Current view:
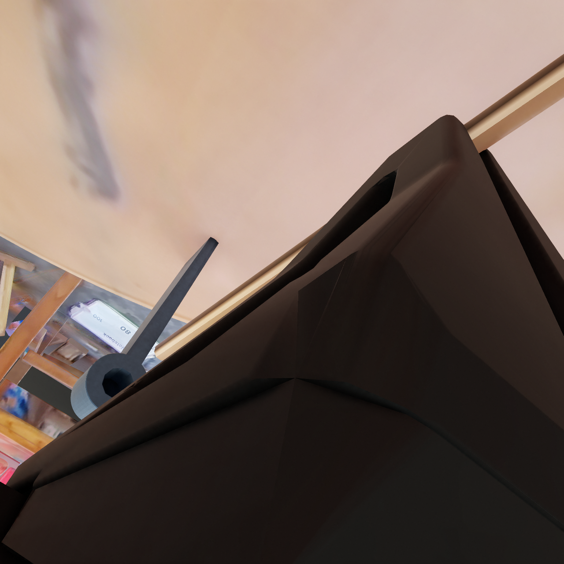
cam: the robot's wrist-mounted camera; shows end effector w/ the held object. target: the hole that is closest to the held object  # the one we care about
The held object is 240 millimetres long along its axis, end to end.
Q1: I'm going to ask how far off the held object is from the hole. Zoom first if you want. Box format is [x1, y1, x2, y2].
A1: [90, 300, 230, 440]
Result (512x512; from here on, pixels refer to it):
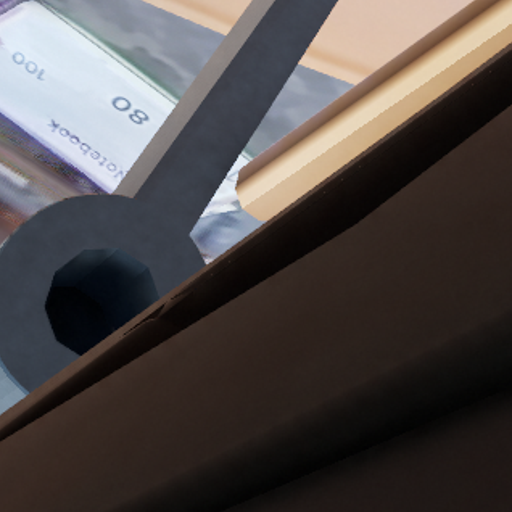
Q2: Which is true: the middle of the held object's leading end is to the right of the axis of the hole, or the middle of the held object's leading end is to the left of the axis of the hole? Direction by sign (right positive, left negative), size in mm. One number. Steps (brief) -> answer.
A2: Leading end at (262, 192), hole at (103, 303)
Gap along the axis ≈ 26.7 mm
Pushed straight in, it lands at (182, 251)
Its miss has a component of 74.2 px right
Scale that way ≈ 10.62 px/mm
Offset = 74.2 / 10.62 = 7.0 mm
So: 7.0
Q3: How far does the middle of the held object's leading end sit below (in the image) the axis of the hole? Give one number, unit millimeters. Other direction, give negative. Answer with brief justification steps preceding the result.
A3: Leading end at (262, 192), hole at (103, 303)
Gap along the axis ≈ 26.7 mm
Pushed straight in, it lands at (182, 251)
Its miss has a component of 59.0 px toward the top of the picture
Scale that way ≈ 10.53 px/mm
Offset = 59.0 / 10.53 = 5.6 mm
So: -5.6
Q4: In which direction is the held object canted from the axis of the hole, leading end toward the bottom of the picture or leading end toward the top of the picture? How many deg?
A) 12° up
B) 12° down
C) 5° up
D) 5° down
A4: D
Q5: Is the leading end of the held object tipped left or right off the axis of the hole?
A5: Left
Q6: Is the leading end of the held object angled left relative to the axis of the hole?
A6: Yes
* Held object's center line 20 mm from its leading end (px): (365, 121)
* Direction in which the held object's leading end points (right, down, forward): [-0.56, 0.37, 0.74]
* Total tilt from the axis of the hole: 9°
